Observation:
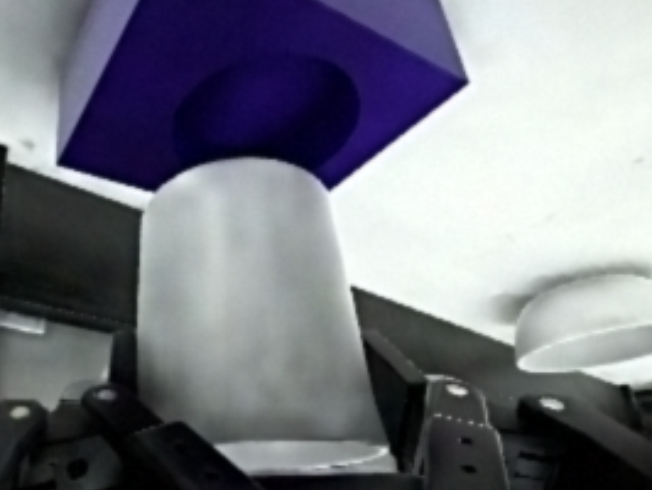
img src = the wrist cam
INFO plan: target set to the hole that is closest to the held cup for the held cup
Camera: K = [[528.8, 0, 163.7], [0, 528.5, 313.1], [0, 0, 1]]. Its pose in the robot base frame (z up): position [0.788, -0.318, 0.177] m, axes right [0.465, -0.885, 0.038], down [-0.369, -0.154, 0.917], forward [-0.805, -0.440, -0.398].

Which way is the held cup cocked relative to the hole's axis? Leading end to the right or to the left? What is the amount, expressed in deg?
right, 1.1 degrees
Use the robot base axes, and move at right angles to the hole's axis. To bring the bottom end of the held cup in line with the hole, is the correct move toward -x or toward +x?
+x
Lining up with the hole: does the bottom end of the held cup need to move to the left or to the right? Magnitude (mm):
right, 13 mm
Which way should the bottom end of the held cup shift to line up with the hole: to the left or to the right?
right
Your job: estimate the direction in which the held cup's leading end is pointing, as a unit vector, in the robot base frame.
[0.02, -0.01, -1.00]
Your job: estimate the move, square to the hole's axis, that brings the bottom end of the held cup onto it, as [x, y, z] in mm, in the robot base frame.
[10.3, -8.6, 0.0]
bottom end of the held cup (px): (233, 211)
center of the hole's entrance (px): (262, 131)
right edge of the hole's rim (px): (359, 113)
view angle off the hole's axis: 48.9 degrees
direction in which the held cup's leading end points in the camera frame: [-0.02, -0.92, 0.38]
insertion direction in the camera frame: [-0.04, -0.92, 0.40]
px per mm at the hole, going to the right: 2.9
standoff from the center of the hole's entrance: 30 mm
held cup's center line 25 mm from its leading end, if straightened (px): (240, 277)
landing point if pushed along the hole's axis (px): (226, 142)
